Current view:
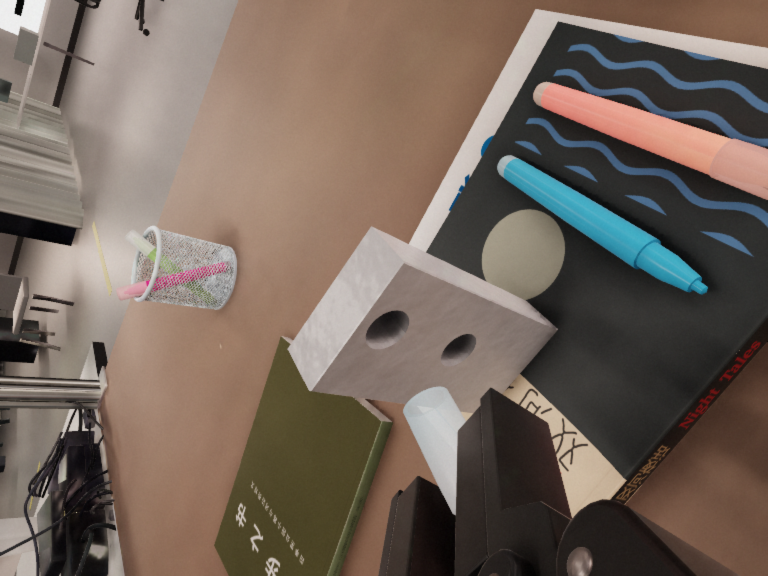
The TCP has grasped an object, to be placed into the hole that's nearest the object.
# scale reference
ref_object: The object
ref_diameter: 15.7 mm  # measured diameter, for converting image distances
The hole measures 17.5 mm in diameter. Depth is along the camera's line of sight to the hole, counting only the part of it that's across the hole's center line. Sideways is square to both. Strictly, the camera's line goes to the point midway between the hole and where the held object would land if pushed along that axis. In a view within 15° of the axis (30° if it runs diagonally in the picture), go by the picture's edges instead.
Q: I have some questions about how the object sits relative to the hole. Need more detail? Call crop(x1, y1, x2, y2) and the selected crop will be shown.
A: crop(250, 260, 500, 510)
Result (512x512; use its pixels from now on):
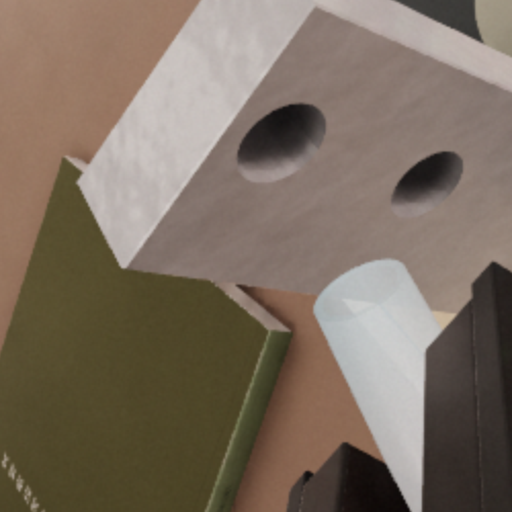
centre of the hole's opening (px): [282, 144]
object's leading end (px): [360, 291]
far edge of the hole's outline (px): [299, 168]
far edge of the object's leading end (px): [373, 308]
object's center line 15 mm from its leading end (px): [406, 378]
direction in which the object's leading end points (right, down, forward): [-0.39, -0.68, 0.63]
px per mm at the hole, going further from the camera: 3.6
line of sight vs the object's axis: 64.7°
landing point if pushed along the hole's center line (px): [262, 156]
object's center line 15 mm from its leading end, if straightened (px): [416, 369]
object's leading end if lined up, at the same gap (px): [381, 276]
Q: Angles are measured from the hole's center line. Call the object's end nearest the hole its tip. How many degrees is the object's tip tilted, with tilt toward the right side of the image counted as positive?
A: 7.3°
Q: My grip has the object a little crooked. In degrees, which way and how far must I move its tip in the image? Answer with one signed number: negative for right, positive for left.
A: 7.3°
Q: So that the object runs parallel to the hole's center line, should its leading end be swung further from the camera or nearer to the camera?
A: further
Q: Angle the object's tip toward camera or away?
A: away
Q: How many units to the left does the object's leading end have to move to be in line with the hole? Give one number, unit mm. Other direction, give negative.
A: -4.0
